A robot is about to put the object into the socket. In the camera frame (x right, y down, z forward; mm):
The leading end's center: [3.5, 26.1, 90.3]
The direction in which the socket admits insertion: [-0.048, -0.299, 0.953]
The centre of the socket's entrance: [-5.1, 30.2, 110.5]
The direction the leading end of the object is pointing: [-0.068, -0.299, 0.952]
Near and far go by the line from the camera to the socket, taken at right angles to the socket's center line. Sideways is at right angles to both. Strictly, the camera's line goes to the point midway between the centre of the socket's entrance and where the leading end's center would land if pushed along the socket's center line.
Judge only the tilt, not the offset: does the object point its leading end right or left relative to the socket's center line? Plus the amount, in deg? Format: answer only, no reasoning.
1° left

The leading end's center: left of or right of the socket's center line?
Right

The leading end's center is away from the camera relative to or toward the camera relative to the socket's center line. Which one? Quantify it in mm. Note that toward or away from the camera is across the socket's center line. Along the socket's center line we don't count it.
9.5 mm toward
